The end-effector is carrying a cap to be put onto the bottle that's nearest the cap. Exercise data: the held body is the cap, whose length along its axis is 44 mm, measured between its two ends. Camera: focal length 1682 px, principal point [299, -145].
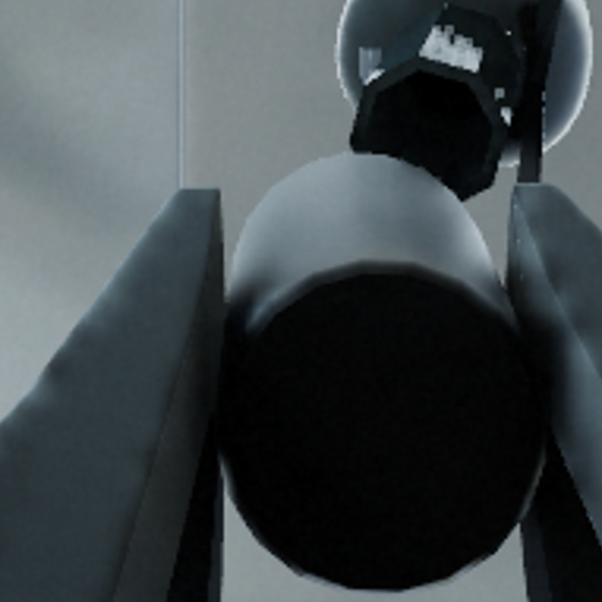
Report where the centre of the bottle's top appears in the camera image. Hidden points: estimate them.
[428, 134]
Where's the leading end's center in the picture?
[359, 279]
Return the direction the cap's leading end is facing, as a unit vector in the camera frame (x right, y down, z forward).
[0.01, 0.06, 1.00]
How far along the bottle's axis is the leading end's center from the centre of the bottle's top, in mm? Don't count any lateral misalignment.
Hard to tell from nearly end-on: probably 21 to 39 mm. A look from the side would help.
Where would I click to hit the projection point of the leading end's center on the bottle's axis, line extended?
[393, 213]
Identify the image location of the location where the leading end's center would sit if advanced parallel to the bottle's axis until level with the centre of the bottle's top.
[400, 188]
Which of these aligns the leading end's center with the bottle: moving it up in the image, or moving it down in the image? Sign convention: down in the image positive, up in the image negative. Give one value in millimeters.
-5.5
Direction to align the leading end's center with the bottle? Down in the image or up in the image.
Up
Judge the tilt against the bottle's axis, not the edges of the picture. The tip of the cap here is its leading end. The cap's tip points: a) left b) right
a
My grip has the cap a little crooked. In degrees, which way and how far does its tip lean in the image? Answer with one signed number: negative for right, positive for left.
9°
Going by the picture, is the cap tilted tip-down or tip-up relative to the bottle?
tip-down
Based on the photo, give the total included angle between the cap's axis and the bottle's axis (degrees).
10 degrees
